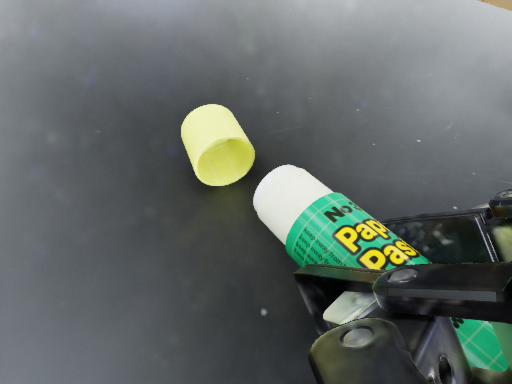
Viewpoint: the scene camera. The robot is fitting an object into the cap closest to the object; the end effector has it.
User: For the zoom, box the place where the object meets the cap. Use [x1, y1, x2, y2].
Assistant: [140, 50, 420, 330]
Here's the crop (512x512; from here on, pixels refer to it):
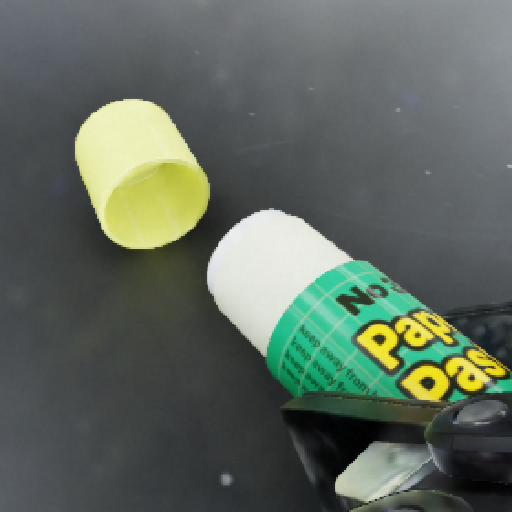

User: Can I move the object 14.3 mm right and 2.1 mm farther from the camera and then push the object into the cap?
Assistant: No. That move goes the wrong way. Swing the object's back end 14° left, pivoting on its leading end. Move the object 14.3 mm left and 2.1 mm farther from the camera. Then push it straight in.
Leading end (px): [250, 255]
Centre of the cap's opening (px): [156, 206]
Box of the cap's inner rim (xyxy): [105, 162, 205, 245]
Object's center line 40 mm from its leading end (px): [379, 371]
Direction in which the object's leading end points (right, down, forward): [-0.56, -0.55, 0.62]
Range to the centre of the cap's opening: 16.1 cm
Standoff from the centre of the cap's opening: 30.9 mm
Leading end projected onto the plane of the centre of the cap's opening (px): [201, 174]
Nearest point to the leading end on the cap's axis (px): [198, 290]
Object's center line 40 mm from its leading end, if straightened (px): [338, 401]
